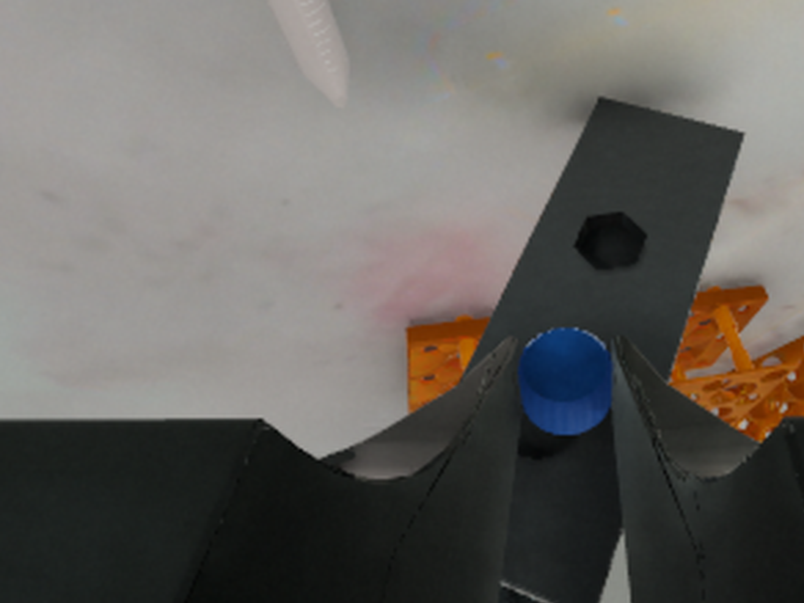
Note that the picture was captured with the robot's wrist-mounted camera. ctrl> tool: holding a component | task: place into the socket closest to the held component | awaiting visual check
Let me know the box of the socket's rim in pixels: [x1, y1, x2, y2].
[495, 371, 583, 458]
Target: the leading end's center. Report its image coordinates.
(567, 391)
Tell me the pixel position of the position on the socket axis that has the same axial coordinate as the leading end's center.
(531, 380)
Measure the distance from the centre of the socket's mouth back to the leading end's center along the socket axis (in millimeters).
24.3
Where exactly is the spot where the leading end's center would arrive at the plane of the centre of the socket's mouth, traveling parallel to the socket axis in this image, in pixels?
(570, 423)
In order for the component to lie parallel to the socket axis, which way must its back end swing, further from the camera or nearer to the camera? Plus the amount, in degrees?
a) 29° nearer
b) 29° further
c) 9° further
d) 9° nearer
d
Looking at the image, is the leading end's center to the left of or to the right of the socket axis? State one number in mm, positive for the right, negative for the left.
7.7
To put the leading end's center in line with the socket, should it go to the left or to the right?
left
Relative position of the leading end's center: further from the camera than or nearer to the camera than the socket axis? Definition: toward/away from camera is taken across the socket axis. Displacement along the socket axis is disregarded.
nearer
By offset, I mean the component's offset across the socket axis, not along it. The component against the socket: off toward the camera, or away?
toward the camera
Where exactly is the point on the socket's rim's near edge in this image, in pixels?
(546, 458)
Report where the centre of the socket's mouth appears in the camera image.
(539, 413)
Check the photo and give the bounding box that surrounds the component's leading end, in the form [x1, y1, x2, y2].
[521, 352, 612, 434]
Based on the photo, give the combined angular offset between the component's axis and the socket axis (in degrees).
9
